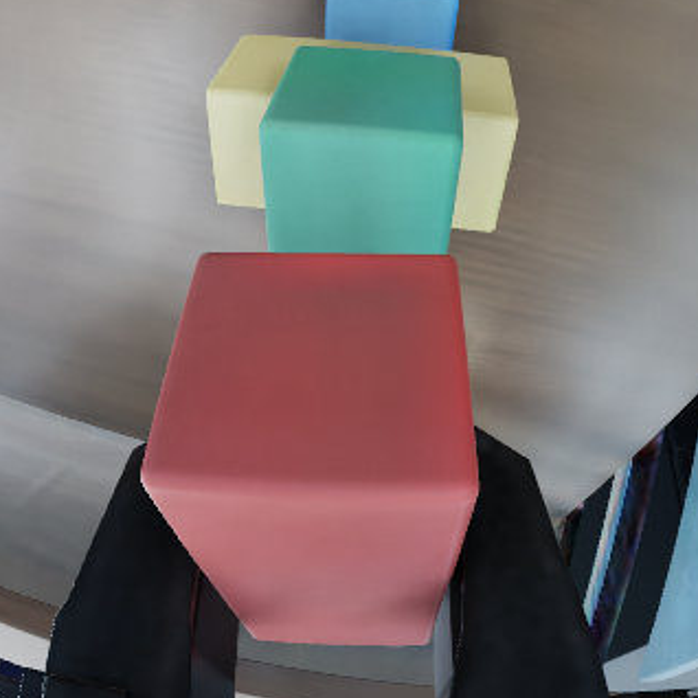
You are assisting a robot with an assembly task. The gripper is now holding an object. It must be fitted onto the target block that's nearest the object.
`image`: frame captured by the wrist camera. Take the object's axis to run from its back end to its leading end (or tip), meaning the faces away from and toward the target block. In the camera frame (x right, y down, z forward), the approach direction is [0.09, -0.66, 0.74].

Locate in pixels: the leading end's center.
(338, 401)
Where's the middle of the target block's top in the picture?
(354, 284)
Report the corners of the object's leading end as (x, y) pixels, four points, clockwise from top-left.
(197, 246), (458, 248), (426, 492), (267, 488)
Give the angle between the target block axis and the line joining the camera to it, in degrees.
45°
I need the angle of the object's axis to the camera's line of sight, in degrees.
57°
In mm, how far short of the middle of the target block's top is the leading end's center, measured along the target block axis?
24.4 mm
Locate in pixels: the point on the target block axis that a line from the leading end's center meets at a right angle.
(335, 401)
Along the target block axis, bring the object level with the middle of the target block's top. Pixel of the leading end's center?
(356, 284)
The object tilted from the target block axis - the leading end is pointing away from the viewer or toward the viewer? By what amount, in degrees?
Toward, 1°
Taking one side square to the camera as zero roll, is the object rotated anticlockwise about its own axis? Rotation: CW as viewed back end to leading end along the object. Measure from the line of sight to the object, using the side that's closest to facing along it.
Yes
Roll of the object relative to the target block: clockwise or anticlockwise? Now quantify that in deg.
Anticlockwise, 3°
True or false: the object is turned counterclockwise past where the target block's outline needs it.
True
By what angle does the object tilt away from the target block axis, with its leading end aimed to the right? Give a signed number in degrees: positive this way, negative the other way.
-5
